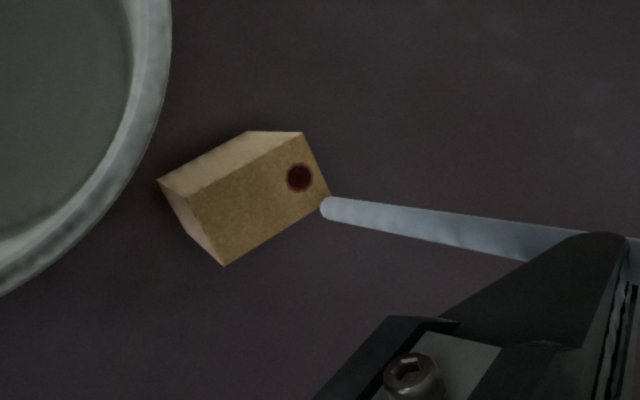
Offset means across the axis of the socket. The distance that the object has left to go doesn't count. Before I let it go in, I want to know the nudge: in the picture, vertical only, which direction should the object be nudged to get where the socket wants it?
Up
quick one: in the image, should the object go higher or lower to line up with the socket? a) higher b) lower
a
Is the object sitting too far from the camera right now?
Yes
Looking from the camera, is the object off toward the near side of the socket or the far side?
Far side
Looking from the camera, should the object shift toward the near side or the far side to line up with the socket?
Near side
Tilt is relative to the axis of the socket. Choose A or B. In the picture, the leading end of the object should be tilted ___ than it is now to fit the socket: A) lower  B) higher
B
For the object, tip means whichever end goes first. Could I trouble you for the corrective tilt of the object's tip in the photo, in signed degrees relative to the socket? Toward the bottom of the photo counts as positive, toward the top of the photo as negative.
-4°
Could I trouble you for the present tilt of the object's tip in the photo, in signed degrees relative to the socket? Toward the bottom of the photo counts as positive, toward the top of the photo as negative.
+4°
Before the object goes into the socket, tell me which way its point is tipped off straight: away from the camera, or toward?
Toward
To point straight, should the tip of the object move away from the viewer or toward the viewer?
away
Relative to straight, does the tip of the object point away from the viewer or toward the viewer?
toward
